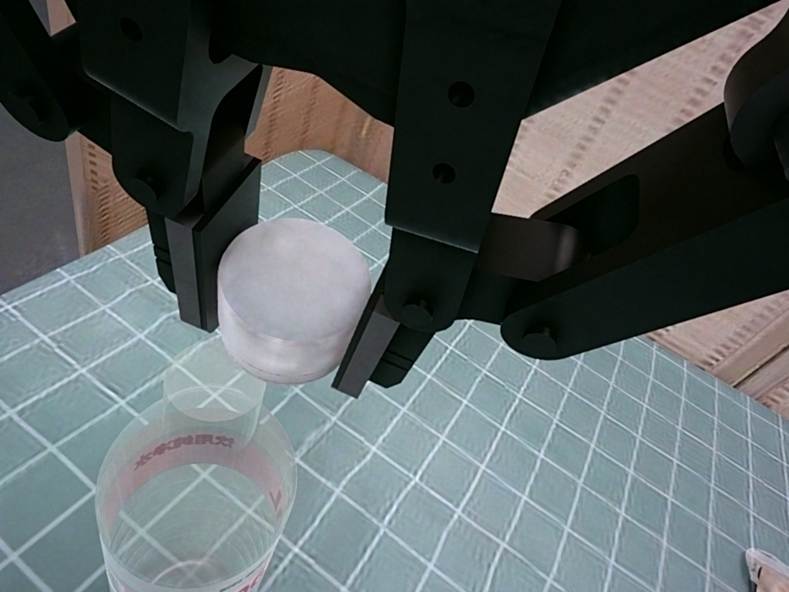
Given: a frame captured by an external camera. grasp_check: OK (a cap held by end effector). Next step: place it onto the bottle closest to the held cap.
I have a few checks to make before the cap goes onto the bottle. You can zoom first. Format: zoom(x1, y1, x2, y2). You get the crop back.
zoom(80, 180, 450, 550)
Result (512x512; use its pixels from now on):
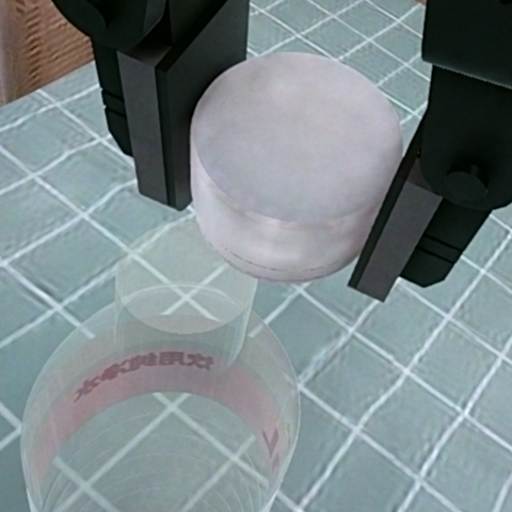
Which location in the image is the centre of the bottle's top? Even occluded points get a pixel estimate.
[189, 274]
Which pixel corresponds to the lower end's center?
[289, 199]
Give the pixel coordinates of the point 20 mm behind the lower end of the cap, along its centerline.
[301, 133]
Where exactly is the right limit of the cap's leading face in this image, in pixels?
[378, 212]
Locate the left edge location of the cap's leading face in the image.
[195, 185]
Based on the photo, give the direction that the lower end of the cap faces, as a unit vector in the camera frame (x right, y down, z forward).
[-0.25, 0.53, 0.81]
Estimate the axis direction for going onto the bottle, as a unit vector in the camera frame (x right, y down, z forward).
[-0.31, 0.69, 0.66]
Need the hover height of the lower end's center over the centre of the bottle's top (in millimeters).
29.1 mm
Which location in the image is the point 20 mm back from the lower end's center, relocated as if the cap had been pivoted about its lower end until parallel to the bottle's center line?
[312, 113]
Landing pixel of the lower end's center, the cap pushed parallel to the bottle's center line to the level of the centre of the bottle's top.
[264, 295]
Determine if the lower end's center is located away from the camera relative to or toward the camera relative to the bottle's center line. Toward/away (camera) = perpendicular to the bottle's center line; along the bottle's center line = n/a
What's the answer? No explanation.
Toward
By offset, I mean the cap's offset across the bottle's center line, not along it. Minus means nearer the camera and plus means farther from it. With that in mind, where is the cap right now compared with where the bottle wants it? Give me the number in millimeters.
-2.4 mm
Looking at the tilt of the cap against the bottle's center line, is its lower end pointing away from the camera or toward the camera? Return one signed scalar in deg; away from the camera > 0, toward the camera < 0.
13
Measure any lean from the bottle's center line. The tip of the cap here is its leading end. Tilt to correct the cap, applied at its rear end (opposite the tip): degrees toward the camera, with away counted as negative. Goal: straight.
-13°
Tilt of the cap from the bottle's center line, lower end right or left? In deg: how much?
Right, 3°
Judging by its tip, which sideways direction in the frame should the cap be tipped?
Left
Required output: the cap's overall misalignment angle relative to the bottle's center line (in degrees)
13°
